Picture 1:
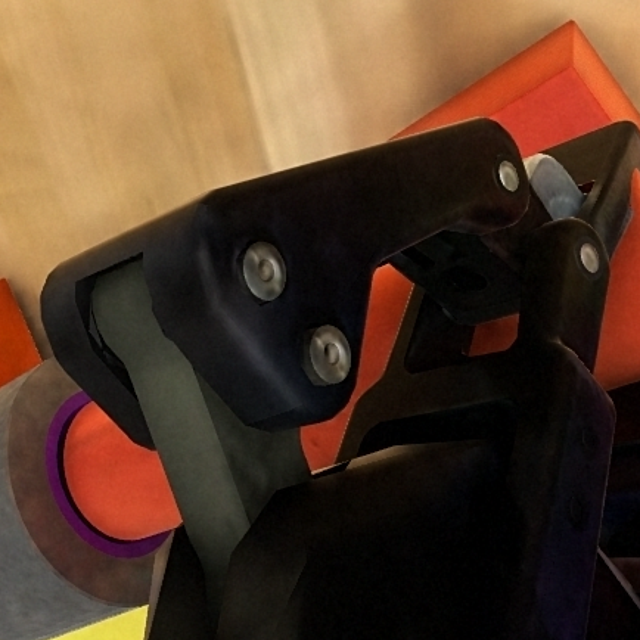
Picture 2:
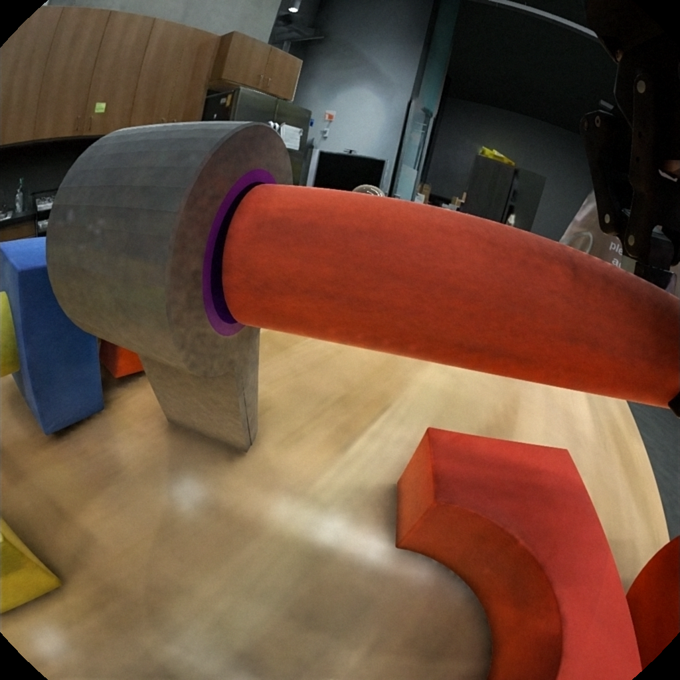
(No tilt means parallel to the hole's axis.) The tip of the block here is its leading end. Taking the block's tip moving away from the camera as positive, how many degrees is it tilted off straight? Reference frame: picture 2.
2°
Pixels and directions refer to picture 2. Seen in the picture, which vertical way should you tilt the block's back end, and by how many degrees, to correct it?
Down, 4°
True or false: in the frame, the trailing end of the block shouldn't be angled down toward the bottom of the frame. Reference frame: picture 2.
False
